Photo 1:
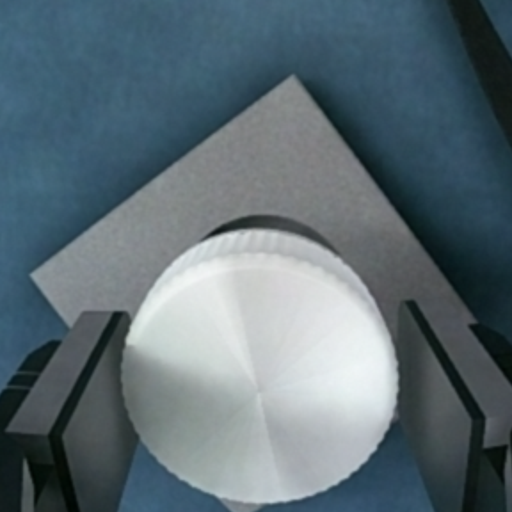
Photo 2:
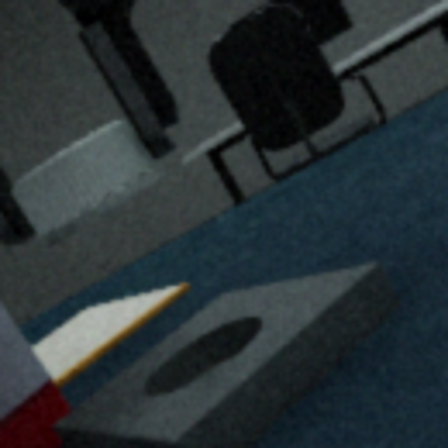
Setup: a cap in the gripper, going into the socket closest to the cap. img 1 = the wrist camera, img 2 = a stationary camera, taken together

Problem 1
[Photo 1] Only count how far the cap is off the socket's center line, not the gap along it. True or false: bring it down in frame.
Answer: True
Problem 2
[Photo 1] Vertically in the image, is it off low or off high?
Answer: High
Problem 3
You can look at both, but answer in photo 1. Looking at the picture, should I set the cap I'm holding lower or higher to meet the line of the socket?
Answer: lower
